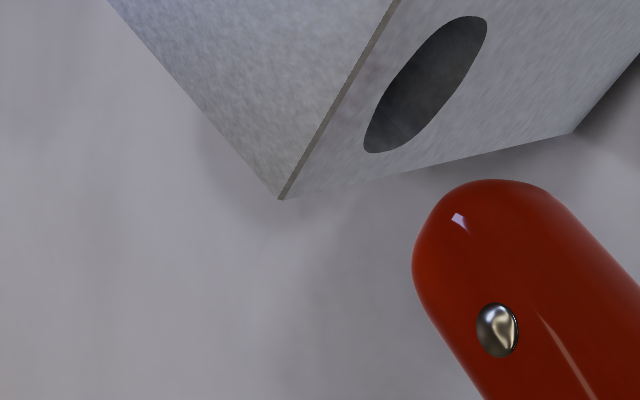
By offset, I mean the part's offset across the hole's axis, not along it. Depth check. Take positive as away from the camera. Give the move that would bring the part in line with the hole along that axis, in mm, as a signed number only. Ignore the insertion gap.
+1.2

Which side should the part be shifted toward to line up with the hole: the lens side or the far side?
the far side

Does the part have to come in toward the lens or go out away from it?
out

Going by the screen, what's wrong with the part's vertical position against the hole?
It's low

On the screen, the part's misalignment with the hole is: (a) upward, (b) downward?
(b) downward

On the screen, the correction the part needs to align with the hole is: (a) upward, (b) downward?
(a) upward

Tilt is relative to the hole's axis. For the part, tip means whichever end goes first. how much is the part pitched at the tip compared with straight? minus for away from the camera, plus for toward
-19°

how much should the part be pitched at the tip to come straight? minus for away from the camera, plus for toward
+19°
